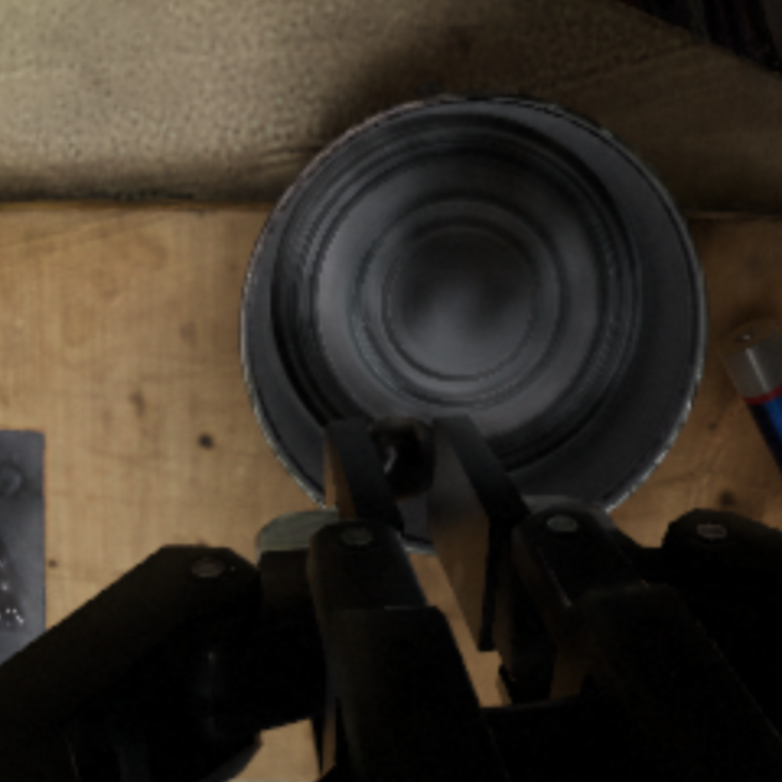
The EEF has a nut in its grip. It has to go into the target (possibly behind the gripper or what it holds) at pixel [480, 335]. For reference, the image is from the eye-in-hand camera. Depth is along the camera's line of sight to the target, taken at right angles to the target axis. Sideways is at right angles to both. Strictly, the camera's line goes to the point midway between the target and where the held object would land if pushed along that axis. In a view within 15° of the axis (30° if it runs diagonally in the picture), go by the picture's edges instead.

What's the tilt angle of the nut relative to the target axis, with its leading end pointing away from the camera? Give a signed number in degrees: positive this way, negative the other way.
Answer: -6

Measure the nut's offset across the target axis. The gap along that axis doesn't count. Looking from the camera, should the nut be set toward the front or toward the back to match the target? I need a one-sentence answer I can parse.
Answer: It should be set toward the front.

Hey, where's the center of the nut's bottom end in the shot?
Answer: x=396, y=456

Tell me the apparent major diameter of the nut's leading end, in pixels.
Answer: 92

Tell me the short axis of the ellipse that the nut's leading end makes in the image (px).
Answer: 81

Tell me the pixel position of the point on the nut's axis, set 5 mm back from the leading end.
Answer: x=401, y=468

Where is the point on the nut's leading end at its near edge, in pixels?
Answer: x=381, y=416

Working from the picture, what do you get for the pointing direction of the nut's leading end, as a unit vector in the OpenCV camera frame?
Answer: [-0.03, -0.25, 0.97]

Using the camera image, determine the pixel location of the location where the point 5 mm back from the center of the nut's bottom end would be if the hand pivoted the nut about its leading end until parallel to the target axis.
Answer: x=398, y=466

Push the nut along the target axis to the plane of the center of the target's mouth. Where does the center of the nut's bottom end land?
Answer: x=390, y=423
